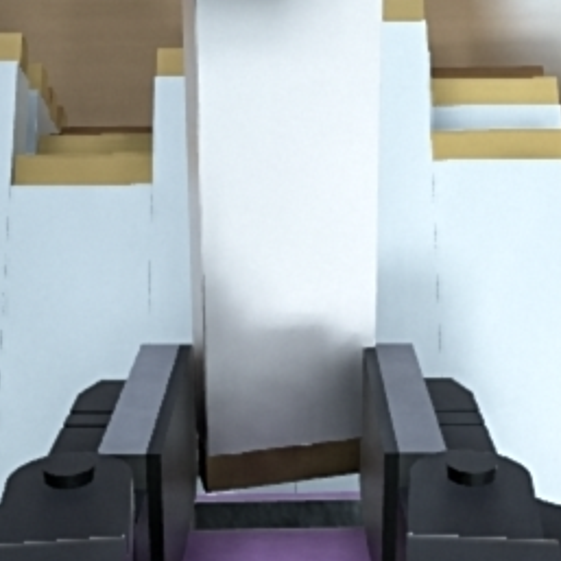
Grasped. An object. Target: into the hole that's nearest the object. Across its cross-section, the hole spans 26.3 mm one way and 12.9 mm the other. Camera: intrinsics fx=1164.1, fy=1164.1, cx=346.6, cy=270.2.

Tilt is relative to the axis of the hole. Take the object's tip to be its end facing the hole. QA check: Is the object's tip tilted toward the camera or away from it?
The tip is tilted 13° away from the camera.
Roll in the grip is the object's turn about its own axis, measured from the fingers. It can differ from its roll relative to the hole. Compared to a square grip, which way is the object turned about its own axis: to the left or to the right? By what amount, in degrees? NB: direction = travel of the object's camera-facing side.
14° right
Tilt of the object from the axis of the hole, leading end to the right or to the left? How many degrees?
1° left
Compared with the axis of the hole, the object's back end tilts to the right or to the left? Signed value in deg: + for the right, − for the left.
1
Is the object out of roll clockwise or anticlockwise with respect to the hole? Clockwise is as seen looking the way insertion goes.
anticlockwise
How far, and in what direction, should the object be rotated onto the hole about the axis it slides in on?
15 degrees clockwise
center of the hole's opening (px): (286, 513)
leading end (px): (284, 475)
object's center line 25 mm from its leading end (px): (283, 303)
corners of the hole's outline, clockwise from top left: (194, 502), (379, 498), (384, 526), (184, 530)
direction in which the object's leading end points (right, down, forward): [-0.01, 0.95, 0.31]
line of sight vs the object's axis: 62°
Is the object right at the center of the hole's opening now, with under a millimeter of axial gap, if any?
no
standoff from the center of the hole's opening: 5.4 mm
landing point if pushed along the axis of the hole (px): (284, 514)
